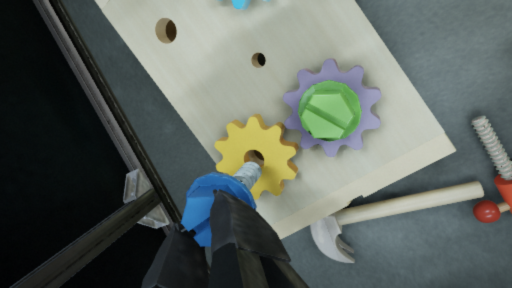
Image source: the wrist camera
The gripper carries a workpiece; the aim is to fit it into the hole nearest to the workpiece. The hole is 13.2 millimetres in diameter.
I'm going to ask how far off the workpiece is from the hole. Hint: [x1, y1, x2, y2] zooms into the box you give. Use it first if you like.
[200, 120, 300, 220]
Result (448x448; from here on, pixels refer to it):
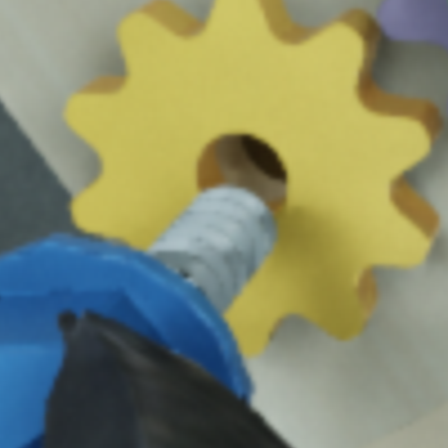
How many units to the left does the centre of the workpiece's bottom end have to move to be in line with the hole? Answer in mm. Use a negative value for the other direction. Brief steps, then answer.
Leading end at (239, 224), hole at (240, 179)
Gap along the axis ≈ 16.7 mm
Pushed straight in, it lands at (277, 179)
Its miss has a component of 37.1 px to the right
Scale that way ≈ 6.99 px/mm
Offset = 37.1 / 6.99 = 5.3 mm
So: 5.3
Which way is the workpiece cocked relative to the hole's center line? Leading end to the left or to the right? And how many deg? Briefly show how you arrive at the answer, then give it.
Leading end at (239, 224)
30 mm back along its center line: (152, 329)
If it were straight, that would be at (153, 326)
The difference has a component of 1.1 px to the left
At about 8.7 px/mm, that's 1.1 / 8.7 = 0.1 mm
Its back end leans asin(0.1 / 30) = 0° that way
So: 0°
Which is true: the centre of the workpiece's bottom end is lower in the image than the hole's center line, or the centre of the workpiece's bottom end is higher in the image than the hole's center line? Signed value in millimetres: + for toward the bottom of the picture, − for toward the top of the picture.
-0.6
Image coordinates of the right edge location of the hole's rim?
(287, 184)
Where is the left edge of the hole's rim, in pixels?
(195, 173)
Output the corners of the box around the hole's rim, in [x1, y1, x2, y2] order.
[195, 133, 287, 224]
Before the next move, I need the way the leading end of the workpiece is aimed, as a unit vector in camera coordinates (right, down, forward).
[0.31, -0.31, 0.90]
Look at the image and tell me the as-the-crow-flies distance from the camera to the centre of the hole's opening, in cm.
20.5 cm
